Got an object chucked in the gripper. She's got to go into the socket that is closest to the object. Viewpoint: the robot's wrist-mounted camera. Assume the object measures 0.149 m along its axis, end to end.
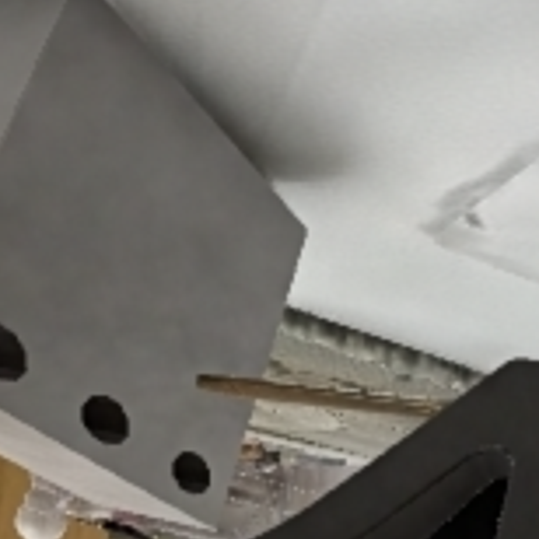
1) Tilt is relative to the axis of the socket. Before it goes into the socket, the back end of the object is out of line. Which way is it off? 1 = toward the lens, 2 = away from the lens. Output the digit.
1
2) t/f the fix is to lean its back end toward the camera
false
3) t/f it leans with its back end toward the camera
true
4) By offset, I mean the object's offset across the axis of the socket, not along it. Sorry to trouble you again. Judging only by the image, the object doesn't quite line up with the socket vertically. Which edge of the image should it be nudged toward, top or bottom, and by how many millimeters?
Bottom, 8.0 mm
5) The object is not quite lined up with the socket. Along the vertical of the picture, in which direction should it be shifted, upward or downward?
Downward
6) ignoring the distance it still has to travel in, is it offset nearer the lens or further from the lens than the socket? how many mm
further from the lens, 1.7 mm
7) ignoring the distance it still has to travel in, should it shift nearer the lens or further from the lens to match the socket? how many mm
nearer the lens, 1.7 mm
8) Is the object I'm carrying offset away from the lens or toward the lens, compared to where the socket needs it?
It's offset away from the lens.
